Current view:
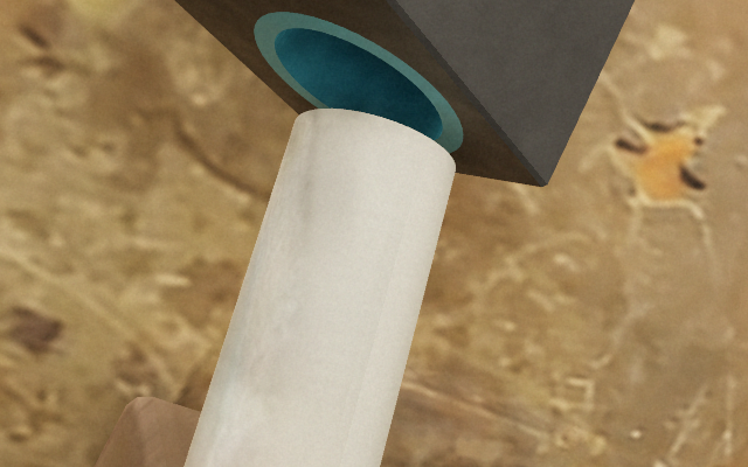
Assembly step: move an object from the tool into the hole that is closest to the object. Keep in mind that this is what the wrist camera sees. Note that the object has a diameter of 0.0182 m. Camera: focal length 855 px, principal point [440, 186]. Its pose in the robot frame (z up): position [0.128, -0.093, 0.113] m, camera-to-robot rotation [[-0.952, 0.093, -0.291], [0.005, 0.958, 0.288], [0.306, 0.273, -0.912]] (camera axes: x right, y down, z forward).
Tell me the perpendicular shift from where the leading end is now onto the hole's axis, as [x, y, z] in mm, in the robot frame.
[3.8, -2.1, -1.9]
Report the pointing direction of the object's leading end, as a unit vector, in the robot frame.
[-0.40, -0.80, -0.45]
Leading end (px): [376, 145]
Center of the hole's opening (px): [358, 89]
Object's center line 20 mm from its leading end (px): [324, 323]
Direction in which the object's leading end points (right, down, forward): [0.24, -0.93, 0.29]
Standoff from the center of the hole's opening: 4.9 mm
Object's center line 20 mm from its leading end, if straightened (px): [285, 307]
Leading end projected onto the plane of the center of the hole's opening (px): [396, 109]
